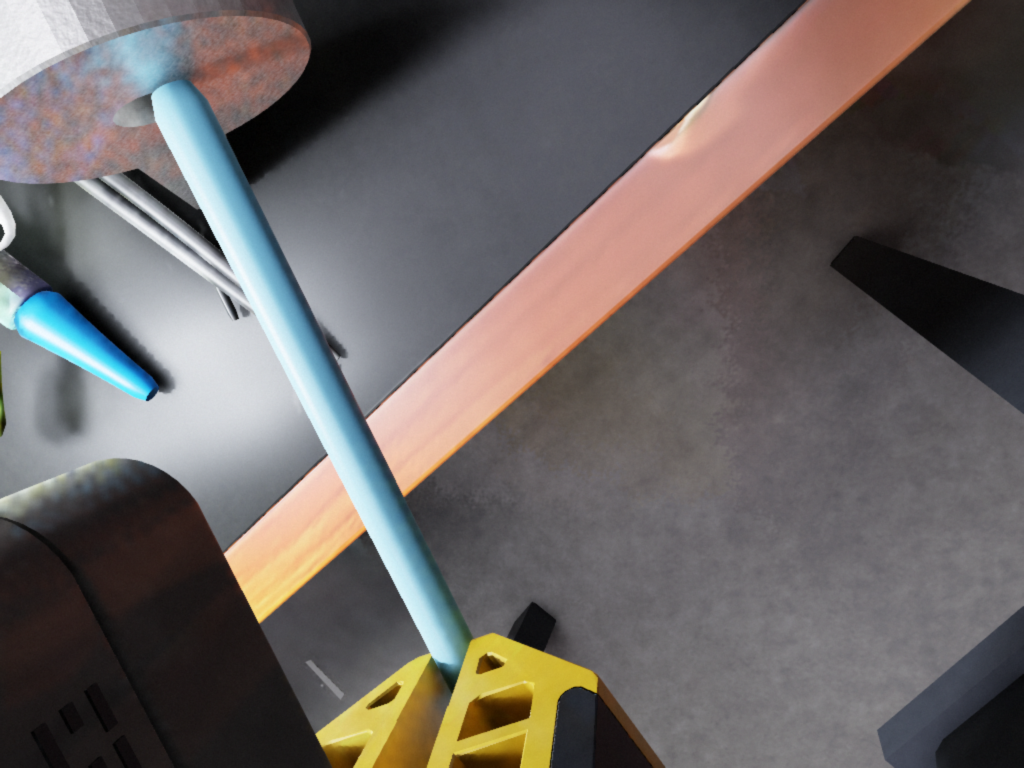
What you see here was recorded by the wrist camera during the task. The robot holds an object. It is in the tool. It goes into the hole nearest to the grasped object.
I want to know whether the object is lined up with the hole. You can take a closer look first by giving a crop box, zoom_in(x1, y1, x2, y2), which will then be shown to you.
zoom_in(10, 0, 310, 300)
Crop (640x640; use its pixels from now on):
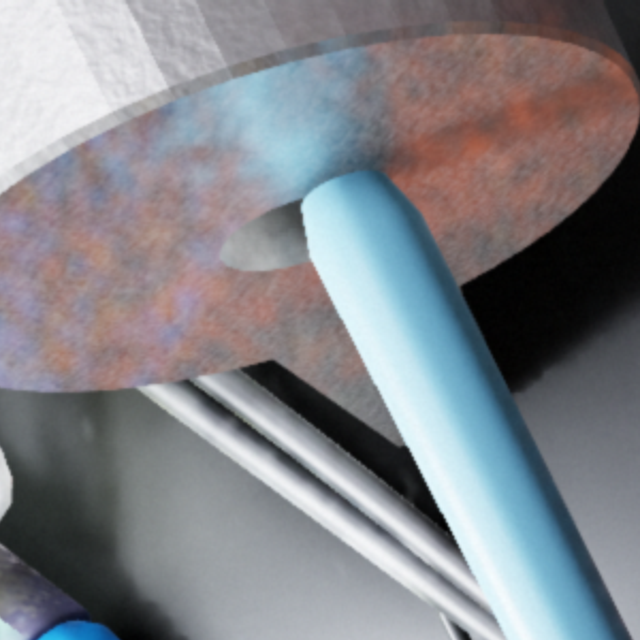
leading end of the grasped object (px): (345, 193)
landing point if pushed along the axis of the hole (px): (339, 182)
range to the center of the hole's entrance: 16.1 cm
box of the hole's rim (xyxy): [220, 191, 385, 270]
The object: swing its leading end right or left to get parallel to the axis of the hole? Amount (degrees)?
right, 1°
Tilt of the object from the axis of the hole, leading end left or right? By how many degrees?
left, 1°
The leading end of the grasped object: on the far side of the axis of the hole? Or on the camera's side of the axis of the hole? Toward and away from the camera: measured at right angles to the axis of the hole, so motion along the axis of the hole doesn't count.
camera's side
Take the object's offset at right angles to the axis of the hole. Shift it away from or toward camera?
Away
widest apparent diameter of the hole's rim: 174 px
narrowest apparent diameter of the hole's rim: 62 px
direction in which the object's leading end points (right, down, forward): [-0.43, -0.90, -0.10]
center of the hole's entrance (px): (304, 231)
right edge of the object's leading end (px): (393, 174)
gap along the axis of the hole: 0.9 mm
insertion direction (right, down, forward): [-0.42, -0.90, -0.10]
